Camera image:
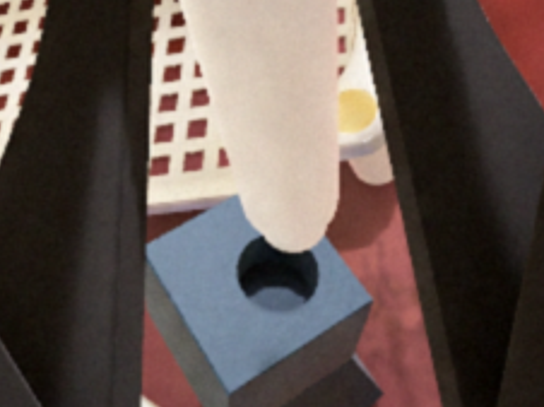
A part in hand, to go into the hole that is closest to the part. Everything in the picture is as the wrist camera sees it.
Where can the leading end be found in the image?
(293,217)
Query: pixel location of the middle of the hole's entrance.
(277,271)
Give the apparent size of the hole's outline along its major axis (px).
84 px
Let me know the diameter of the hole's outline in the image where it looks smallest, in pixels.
78 px
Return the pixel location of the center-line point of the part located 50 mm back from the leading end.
(278,119)
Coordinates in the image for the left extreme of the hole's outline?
(237,263)
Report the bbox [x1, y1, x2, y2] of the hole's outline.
[236, 233, 319, 312]
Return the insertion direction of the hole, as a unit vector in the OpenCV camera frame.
[-0.02, 0.66, 0.75]
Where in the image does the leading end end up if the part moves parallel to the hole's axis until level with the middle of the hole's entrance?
(279,297)
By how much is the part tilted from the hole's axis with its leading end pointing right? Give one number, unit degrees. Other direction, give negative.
6
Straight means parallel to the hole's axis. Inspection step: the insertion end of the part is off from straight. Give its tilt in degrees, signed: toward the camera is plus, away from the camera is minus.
-11°
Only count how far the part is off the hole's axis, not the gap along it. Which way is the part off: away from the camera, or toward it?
toward
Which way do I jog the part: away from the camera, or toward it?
away
